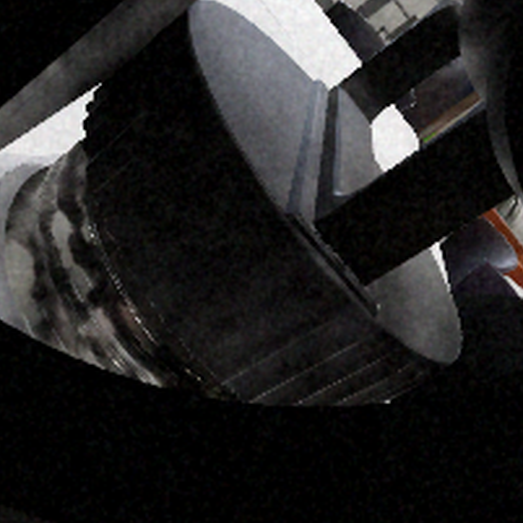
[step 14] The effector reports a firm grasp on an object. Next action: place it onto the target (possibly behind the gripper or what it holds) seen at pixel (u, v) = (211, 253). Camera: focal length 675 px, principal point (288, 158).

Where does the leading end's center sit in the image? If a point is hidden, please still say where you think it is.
(237, 238)

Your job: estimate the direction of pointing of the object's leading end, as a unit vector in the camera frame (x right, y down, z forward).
[-0.77, 0.57, 0.28]

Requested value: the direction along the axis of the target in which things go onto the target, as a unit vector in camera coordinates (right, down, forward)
[-0.77, 0.57, 0.29]

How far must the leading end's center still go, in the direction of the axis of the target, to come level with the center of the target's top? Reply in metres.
0.007 m

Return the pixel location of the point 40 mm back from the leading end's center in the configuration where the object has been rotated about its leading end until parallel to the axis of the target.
(431, 99)

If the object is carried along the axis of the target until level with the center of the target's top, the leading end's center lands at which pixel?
(207, 259)

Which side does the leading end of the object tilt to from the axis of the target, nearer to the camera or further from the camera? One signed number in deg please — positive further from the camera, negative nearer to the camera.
-1

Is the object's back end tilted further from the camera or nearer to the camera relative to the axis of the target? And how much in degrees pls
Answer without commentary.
Further, 1°

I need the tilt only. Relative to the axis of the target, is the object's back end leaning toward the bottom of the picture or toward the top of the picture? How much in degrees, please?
0°
